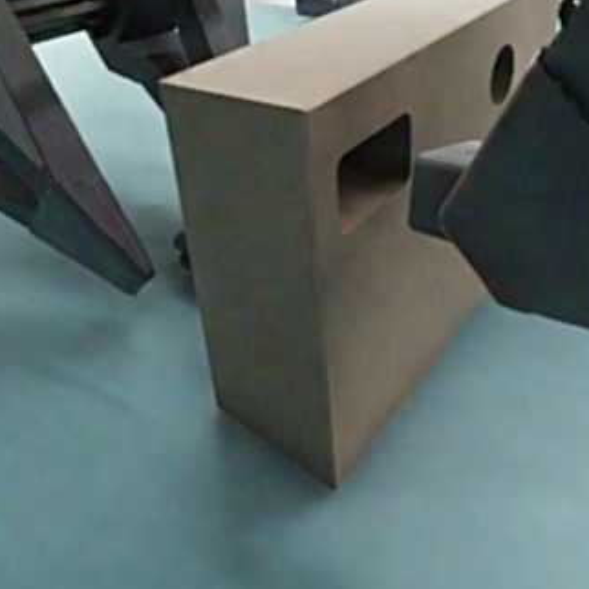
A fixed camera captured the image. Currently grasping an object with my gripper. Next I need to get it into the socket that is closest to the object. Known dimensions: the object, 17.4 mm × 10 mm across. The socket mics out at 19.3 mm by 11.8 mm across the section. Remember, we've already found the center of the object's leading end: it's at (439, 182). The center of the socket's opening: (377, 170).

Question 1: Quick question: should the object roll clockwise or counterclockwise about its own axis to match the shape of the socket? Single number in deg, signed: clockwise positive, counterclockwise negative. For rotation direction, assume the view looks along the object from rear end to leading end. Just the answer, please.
-15
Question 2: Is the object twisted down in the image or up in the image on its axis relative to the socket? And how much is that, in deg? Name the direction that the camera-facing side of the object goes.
15° up
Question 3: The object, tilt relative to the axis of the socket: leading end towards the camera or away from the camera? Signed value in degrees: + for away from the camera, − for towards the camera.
2
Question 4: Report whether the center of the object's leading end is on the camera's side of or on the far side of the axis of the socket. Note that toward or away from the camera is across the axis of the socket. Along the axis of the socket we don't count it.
Far side
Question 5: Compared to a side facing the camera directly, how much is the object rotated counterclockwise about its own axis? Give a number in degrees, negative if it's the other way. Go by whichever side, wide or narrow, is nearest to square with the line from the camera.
15
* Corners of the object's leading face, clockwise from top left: (410, 153), (472, 138), (464, 206), (402, 232)
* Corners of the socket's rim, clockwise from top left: (335, 159), (410, 108), (411, 180), (340, 239)
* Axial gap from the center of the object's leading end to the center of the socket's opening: 8 mm
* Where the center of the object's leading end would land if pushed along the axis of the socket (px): (383, 168)
